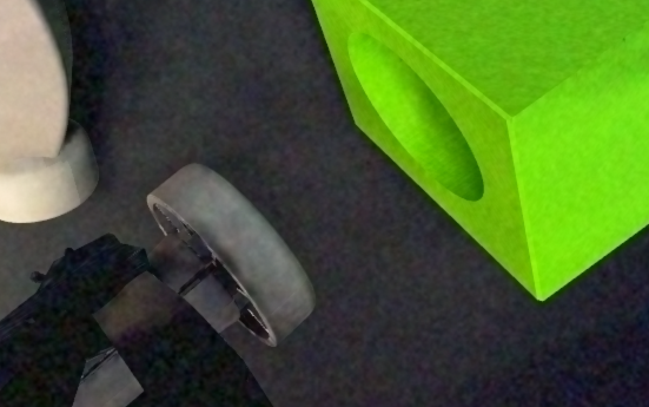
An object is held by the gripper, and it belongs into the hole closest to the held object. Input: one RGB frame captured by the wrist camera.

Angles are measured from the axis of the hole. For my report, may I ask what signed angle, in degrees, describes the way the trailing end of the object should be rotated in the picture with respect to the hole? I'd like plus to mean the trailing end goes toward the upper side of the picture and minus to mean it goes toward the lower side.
+5°

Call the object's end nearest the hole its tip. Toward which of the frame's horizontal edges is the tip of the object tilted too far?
Toward the top edge

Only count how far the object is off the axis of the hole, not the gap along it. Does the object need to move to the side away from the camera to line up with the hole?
No

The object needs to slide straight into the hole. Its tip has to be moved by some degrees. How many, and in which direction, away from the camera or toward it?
7 degrees, toward the camera.

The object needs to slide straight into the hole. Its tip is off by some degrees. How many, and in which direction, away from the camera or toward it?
7 degrees, away from the camera.

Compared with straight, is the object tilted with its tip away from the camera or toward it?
It's tilted with its tip away from the camera.
